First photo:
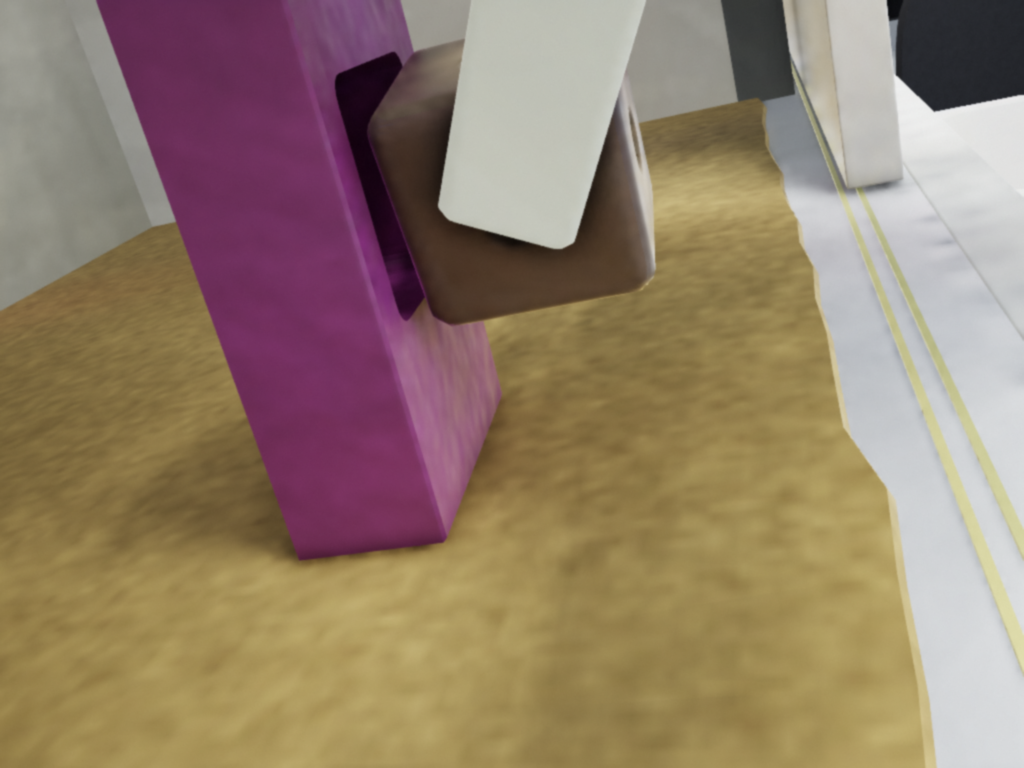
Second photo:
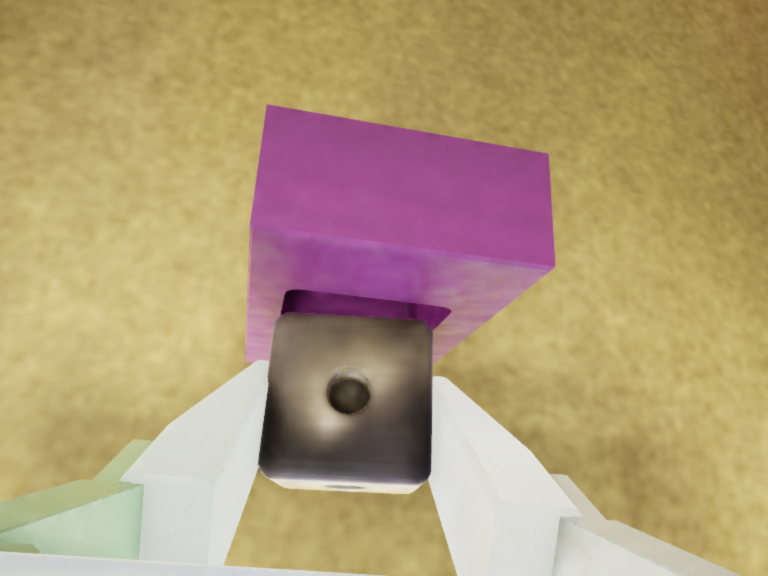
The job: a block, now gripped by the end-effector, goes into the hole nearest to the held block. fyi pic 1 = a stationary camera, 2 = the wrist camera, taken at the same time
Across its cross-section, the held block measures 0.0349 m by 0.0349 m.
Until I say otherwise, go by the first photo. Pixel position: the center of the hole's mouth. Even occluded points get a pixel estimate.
[400, 180]

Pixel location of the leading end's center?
[418, 188]

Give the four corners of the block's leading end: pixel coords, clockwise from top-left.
[404, 53], [463, 236], [433, 333], [357, 125]

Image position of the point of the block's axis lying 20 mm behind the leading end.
[540, 161]

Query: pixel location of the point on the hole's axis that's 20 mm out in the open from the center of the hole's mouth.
[522, 154]

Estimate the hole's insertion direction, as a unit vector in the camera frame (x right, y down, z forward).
[-0.96, 0.15, 0.23]

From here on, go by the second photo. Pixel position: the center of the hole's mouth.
[357, 323]

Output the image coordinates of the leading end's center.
[355, 335]

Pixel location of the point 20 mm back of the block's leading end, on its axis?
[349, 419]

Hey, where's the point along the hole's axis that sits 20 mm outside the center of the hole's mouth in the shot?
[352, 407]

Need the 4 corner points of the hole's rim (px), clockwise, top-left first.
[286, 287], [455, 308], [412, 350], [275, 336]

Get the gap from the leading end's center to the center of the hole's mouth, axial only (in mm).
2.5

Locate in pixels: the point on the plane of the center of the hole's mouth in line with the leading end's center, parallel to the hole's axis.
[355, 325]

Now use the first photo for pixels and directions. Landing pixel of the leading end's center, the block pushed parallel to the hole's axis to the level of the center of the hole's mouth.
[403, 192]

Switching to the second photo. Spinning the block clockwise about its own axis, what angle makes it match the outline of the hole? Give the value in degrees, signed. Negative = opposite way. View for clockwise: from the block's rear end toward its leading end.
10.7

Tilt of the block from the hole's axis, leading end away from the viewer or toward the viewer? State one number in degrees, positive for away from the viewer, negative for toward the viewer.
0.7

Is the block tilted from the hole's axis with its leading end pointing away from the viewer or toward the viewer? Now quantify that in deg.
0.7° away

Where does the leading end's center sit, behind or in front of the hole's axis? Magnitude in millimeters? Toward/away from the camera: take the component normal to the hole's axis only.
1.9 mm behind

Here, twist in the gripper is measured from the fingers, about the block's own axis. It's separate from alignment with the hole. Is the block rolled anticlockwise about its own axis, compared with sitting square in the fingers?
yes

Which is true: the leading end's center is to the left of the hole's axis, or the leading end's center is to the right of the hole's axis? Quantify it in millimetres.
0.5 mm left

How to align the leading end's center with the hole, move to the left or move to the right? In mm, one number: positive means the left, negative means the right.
-0.5
